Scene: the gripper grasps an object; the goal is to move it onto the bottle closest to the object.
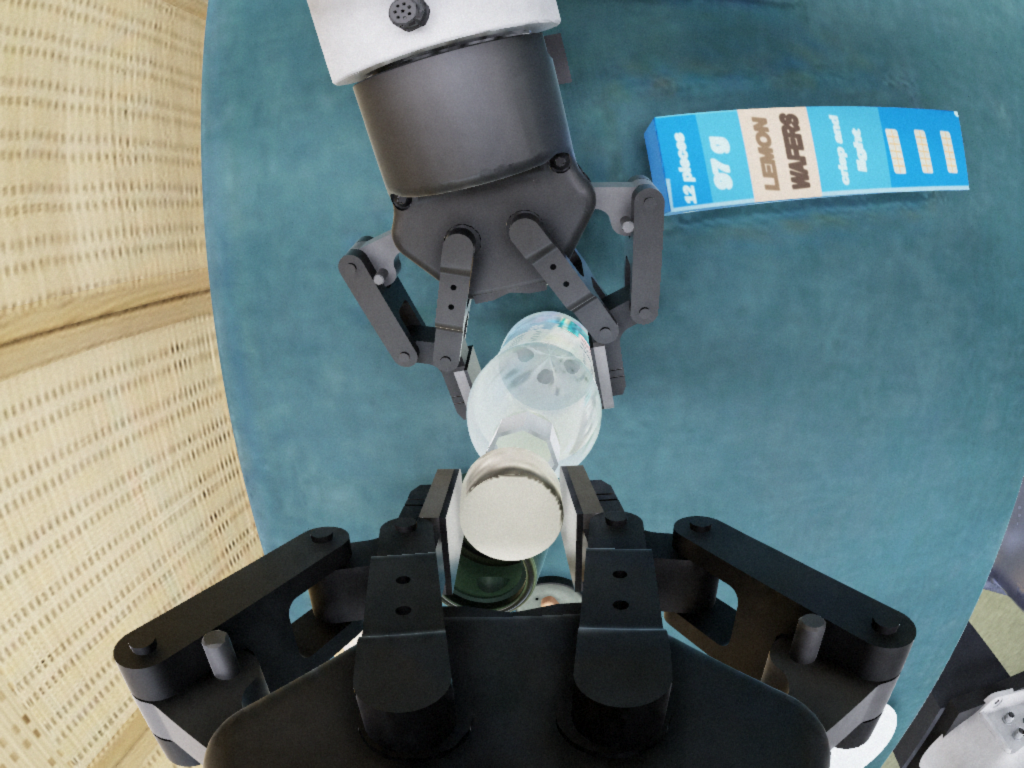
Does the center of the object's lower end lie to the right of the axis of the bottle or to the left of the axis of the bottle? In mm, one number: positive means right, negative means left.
-0.8
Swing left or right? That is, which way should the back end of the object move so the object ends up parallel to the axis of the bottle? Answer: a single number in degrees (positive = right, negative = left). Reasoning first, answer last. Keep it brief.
Leading end at (510, 489)
10 mm back along its center line: (511, 505)
If it were straight, that would be at (506, 505)
The difference has a component of 4.7 px right
At about 3.34 px/mm, that's 4.7 / 3.34 = 1.4 mm
Its back end leans asin(1.4 / 10) = 8° that way, so its leading end points left
So: -8
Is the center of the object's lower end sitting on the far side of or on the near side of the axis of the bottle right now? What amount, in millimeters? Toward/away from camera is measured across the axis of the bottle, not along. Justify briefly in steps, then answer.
Leading end at (510, 489), bottle at (521, 461)
Gap along the axis ≈ 15.8 mm
Pushed straight on, it lands at (516, 468)
Its miss has a component of 8.0 px to the far side
Scale that way ≈ 2.6 px/mm
Offset = 8.0 / 2.6 = 3.1 mm
So: far side, 3.1 mm
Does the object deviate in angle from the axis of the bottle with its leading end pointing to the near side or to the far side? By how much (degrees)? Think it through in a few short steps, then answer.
Leading end at (510, 489)
10 mm back along its center line: (511, 505)
If it were straight, that would be at (506, 505)
The difference has a component of 1.3 px to the near side
At about 2.84 px/mm, that's 1.3 / 2.84 = 0.5 mm
Its back end leans asin(0.5 / 10) = 3° that way, so its leading end points to the far side
So: far side, 3°
